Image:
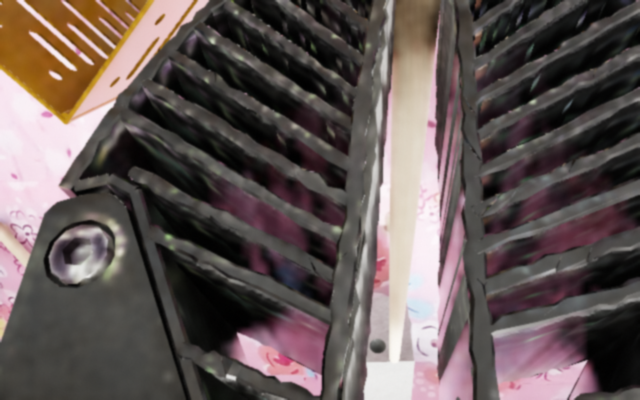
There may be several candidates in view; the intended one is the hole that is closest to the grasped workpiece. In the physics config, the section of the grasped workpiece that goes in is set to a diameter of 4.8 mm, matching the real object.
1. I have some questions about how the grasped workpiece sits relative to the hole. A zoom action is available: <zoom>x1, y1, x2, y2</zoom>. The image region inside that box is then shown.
<zoom>350, 290, 460, 400</zoom>
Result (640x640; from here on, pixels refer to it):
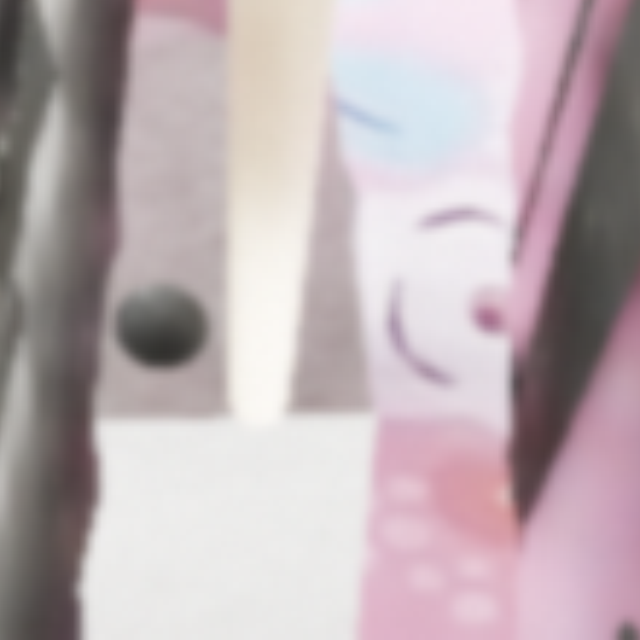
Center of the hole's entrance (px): [161, 326]
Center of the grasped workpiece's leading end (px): [257, 400]
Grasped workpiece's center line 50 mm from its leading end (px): [270, 183]
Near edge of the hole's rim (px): [159, 369]
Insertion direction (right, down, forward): [0.08, 0.70, 0.71]
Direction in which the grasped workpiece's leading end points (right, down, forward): [0.10, 0.52, 0.85]
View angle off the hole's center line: 29°
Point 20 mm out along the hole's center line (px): [160, 187]
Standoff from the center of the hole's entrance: 3 mm
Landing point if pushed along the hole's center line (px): [256, 421]

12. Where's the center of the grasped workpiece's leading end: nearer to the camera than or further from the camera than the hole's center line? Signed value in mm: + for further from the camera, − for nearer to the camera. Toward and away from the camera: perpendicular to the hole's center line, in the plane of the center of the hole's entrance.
-8

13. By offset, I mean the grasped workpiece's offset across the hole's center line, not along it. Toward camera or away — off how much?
8 mm toward the camera.

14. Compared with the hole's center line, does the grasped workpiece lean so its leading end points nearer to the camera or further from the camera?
Further
